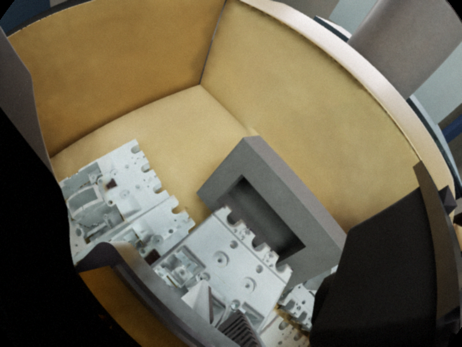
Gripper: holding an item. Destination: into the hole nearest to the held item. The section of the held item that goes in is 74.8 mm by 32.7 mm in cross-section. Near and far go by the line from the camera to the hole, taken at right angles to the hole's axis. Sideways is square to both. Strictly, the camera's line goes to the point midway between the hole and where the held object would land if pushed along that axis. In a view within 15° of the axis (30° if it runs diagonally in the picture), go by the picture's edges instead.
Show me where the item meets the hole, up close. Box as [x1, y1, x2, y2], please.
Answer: [150, 140, 350, 340]
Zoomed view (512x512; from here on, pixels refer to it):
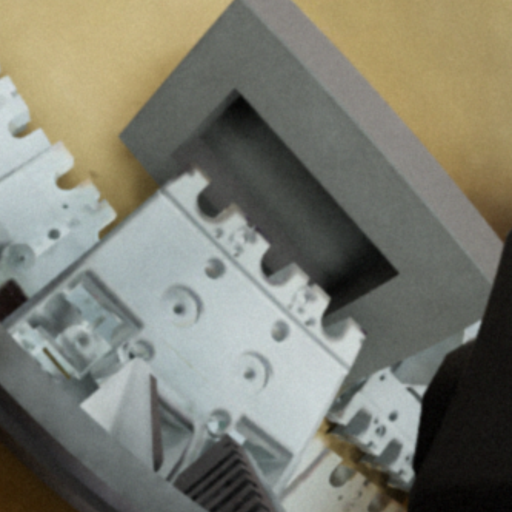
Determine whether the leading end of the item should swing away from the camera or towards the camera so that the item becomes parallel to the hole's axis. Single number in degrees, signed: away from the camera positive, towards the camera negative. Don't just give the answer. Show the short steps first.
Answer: If it were straight, the item would be seen about 41° from end-on
It's seen about 53° from end-on
Its tail end leans 53 - 41 = 12° away from the camera, so its leading end points towards the camera
Answer: 12
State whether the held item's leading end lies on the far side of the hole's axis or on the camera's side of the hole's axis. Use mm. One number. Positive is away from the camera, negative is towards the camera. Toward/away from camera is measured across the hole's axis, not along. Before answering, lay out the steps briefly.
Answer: Leading end at (252, 270), hole at (280, 214)
Gap along the axis ≈ 14.4 mm
Pushed straight in, it lands at (269, 248)
Its miss has a component of 33.7 px away from the camera
Scale that way ≈ 2.48 px/mm
Offset = 33.7 / 2.48 = 13.6 mm
Answer: 13.6
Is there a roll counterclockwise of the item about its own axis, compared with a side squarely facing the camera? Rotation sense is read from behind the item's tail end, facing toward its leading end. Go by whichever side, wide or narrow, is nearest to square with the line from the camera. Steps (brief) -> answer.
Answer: Across its leading end, its midline runs from (168, 185) to (331, 345)
Square to the camera, that would run from (159, 200) to (348, 337)
So it's rolled about 14° clockwise
Answer: No
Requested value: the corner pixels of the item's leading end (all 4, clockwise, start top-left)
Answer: (192, 159), (367, 333), (300, 356), (148, 207)
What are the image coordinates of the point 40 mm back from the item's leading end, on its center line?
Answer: (178, 363)
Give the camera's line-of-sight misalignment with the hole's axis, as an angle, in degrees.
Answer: 34°
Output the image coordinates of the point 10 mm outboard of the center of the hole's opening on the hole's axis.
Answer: (269, 228)
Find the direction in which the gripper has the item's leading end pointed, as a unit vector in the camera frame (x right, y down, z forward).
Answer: [0.54, -0.38, 0.75]
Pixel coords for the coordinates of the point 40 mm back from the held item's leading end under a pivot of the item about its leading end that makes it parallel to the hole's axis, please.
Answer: (188, 350)
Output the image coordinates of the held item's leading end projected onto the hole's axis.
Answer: (263, 235)
